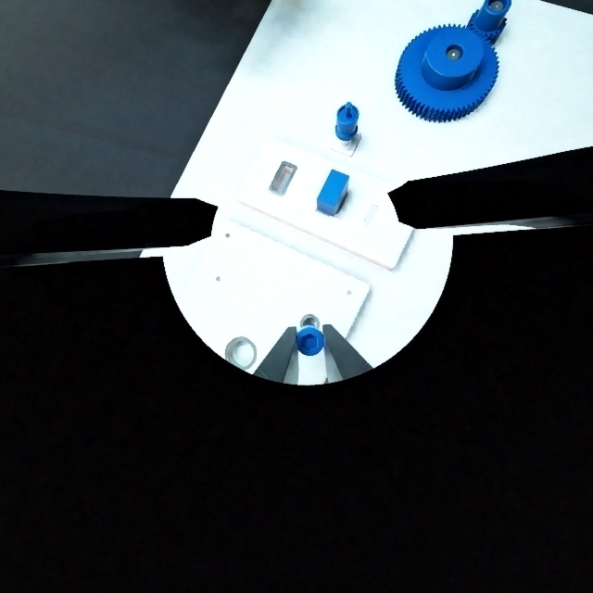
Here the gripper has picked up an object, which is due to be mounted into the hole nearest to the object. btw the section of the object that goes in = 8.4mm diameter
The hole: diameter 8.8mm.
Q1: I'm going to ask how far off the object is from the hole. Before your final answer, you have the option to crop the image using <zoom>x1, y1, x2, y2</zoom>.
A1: <zoom>270, 270, 370, 370</zoom>
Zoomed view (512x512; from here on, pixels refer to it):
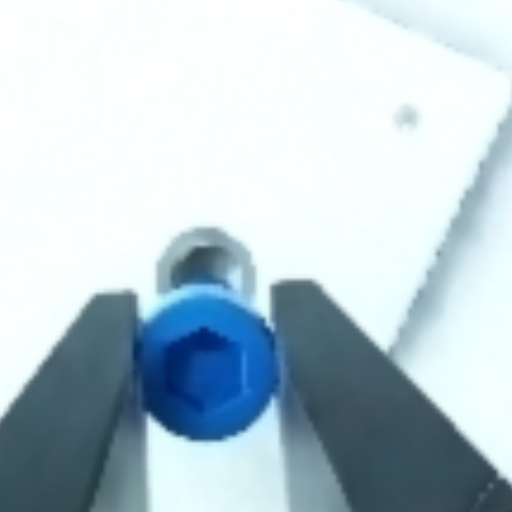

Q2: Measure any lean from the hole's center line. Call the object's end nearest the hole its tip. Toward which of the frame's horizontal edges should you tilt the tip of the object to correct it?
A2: Toward the bottom edge

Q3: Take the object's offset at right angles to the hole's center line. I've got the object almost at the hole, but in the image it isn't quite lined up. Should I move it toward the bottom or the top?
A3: top

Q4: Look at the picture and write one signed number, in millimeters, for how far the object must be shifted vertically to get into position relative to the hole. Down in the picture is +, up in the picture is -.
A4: -3.5 mm
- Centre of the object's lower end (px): (206, 314)
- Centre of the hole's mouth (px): (206, 278)
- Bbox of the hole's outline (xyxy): [171, 243, 241, 313]
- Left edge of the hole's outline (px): (170, 278)
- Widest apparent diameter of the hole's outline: 71 px
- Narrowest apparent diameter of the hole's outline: 69 px
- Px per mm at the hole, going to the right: 8.0
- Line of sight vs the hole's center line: 4°
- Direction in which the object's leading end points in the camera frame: [0.05, -0.02, 1.00]

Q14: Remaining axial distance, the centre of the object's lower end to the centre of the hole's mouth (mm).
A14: Hard to tell from nearly end-on: roughly 20 to 38 mm. A side view would help.
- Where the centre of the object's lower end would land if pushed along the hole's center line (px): (218, 306)
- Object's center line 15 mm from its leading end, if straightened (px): (196, 320)
